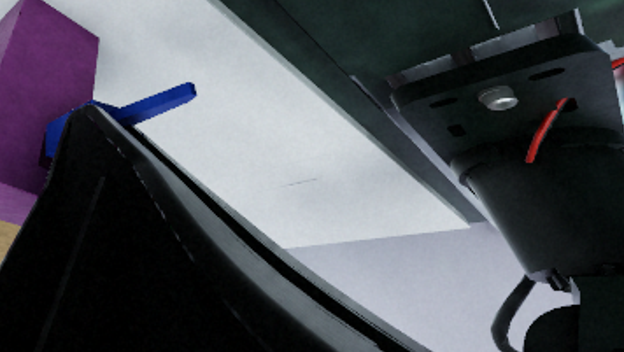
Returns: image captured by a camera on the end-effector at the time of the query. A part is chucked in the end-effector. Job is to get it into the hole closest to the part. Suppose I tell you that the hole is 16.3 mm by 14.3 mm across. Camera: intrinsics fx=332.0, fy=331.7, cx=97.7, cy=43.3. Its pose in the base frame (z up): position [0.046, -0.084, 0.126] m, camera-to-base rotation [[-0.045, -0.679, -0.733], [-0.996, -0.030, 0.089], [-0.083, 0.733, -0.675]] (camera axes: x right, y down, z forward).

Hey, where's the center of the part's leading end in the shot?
(61,142)
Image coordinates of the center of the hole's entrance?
(59,154)
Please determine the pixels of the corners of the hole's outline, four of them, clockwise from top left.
(45,129), (78,144), (73,179), (37,165)
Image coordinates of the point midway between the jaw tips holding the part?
(121,106)
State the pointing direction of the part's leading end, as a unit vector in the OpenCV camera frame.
[-0.65, 0.46, 0.61]
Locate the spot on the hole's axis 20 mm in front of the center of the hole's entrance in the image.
(92,138)
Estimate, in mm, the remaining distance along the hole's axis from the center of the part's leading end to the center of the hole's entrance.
4 mm
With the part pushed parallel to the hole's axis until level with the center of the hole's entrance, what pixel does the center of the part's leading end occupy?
(55,145)
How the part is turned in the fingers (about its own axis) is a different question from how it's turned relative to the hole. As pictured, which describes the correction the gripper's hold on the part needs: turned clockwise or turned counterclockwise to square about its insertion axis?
It needs to be turned clockwise.
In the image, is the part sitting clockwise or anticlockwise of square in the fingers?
anticlockwise
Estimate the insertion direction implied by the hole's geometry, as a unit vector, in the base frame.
[-0.73, 0.69, 0.00]
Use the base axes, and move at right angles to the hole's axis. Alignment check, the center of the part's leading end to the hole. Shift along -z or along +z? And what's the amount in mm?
3 mm +z
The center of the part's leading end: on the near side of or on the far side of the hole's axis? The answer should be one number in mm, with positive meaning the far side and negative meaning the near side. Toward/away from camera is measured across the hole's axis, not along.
0
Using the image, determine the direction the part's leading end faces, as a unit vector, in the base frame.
[-0.72, 0.69, -0.02]
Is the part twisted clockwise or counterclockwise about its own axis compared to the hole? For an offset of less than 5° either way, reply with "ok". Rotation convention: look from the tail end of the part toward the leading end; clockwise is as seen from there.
counterclockwise
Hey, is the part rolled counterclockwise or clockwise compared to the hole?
counterclockwise
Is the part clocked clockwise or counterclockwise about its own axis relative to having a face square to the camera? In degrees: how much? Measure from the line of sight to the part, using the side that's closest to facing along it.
29° clockwise
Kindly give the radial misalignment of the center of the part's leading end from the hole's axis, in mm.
4
